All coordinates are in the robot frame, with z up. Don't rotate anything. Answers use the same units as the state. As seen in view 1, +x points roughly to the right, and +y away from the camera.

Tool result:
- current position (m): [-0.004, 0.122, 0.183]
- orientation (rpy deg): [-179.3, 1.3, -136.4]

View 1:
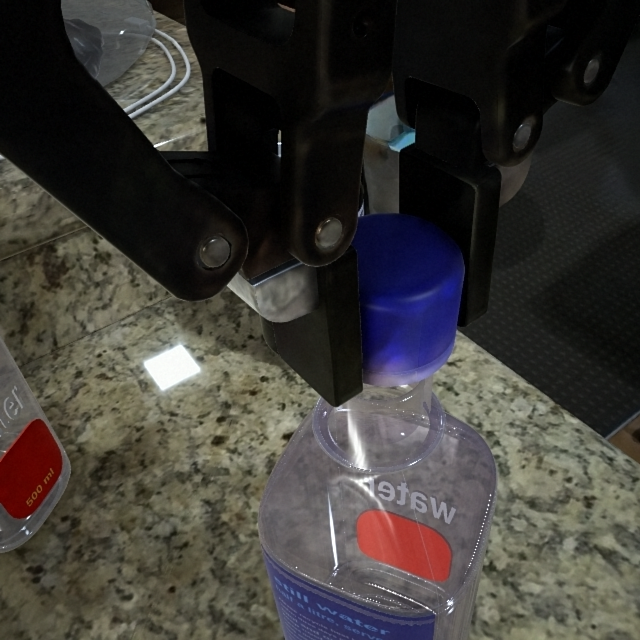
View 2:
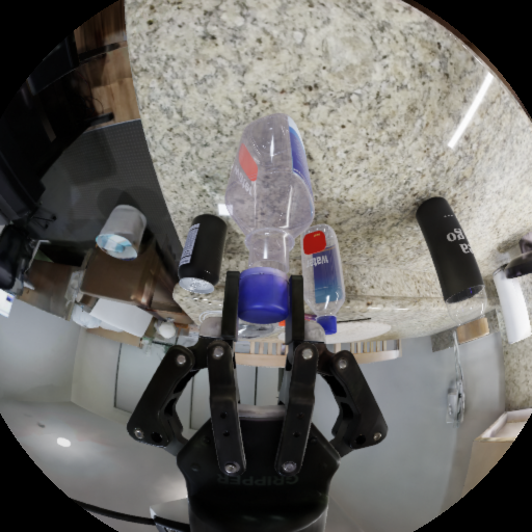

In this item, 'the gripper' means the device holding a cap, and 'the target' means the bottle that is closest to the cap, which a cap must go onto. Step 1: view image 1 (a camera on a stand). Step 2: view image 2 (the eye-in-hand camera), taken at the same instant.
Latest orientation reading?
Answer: [-179.3, 1.3, -136.4]
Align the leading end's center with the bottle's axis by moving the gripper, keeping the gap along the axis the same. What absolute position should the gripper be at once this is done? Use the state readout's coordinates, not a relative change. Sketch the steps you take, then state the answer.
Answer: Now at [-0.004, 0.122, 0.183]
Move by [-0.002, -0.003, 0.000]
x: -0.004 - 0.002 = -0.006
y: 0.122 - 0.003 = 0.119
z: 0.183 + 0.000 = 0.183
=> [-0.006, 0.119, 0.183]
